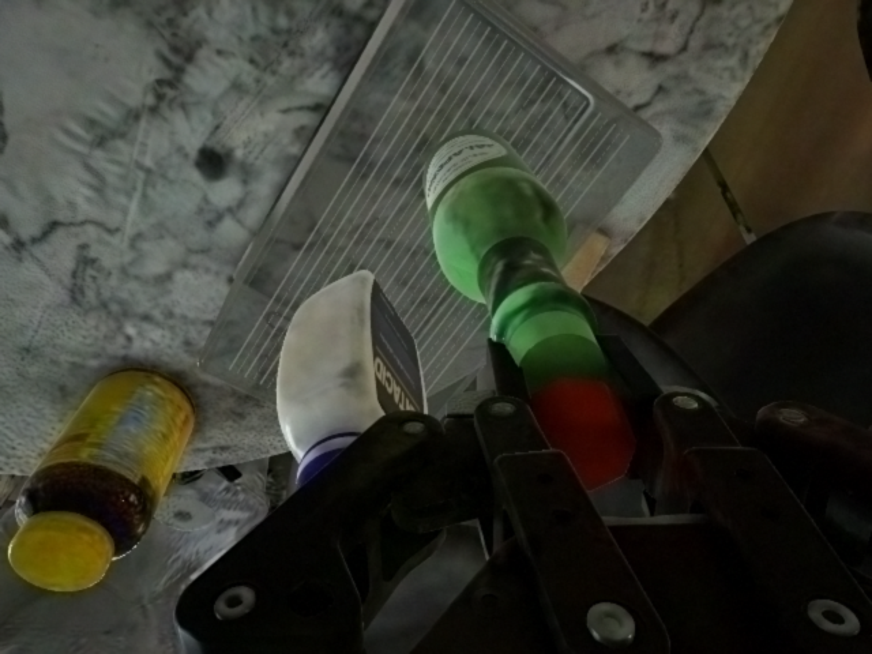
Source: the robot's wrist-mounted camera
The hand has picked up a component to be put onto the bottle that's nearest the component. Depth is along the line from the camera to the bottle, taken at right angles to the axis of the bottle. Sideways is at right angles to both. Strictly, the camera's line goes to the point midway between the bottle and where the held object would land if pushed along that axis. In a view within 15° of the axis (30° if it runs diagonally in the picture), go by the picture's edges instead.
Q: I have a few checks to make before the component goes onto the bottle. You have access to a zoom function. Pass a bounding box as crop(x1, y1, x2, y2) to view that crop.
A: crop(440, 290, 670, 520)
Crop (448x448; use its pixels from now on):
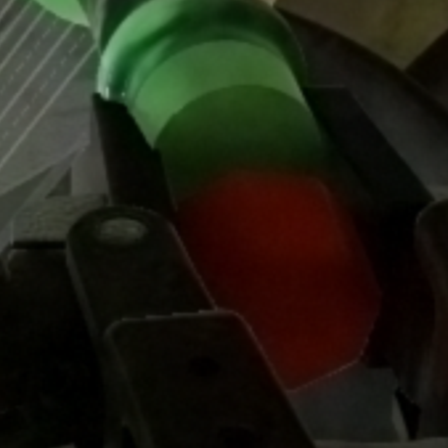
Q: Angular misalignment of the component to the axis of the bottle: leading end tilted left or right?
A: right
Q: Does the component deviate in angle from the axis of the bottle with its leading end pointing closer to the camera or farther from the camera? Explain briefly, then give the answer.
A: If it were straight, the component would be seen about 41° from end-on
It's seen about 46° from end-on
Its rear end leans 46 - 41 = 5° farther from the camera, so its leading end points closer to the camera
Final answer: closer
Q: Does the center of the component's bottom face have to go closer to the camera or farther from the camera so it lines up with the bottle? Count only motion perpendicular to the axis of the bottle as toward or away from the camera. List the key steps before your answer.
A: Leading end at (254, 245), bottle at (235, 160)
Gap along the axis ≈ 8.1 mm
Pushed straight on, it lands at (237, 206)
Its miss has a component of 43.0 px farther from the camera
Scale that way ≈ 6.37 px/mm
Offset = 43.0 / 6.37 = 6.8 mm
Final answer: closer
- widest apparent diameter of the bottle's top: 178 px
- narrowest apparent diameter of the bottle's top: 142 px
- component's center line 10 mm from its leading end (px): (271, 306)
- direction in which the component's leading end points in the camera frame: [-0.02, -0.59, 0.81]
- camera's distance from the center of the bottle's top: 15.2 cm
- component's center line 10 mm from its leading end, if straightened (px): (278, 298)
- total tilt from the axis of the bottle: 8°
